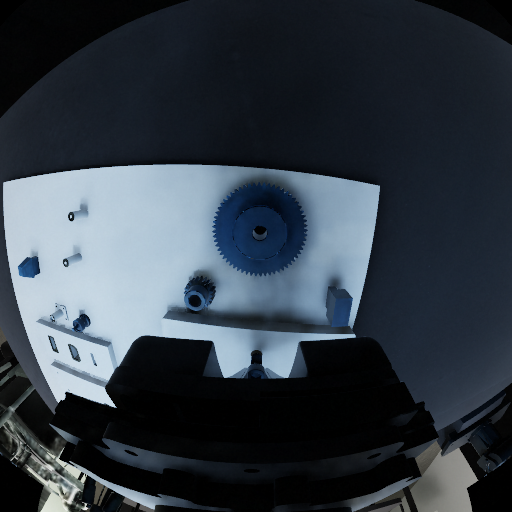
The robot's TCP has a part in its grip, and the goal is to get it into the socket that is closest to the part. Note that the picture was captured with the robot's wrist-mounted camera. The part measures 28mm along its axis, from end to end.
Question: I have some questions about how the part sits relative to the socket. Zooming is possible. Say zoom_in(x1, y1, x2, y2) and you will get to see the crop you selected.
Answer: zoom_in(220, 320, 320, 420)
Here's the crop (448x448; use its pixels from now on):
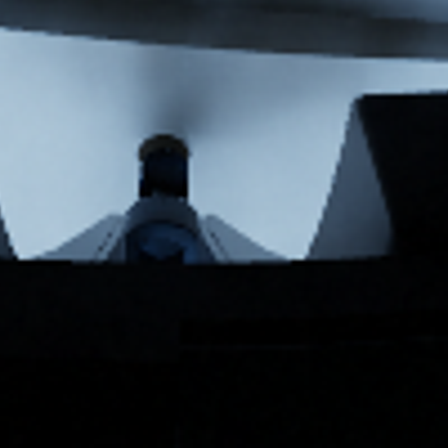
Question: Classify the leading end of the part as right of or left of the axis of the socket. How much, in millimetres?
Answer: Right, 0.2 mm
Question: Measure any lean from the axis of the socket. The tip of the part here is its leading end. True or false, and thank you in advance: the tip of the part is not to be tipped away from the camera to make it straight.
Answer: True
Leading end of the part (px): (164, 166)
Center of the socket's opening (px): (163, 155)
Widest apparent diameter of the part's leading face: 48 px
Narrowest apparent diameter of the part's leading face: 40 px
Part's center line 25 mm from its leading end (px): (161, 245)
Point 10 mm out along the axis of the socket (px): (162, 192)
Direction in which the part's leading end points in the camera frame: [0.02, -0.08, 1.00]
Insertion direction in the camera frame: [0.03, -0.25, 0.97]
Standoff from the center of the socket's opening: 3.0 mm
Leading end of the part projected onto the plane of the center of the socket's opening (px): (164, 156)
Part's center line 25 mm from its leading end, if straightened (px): (160, 267)
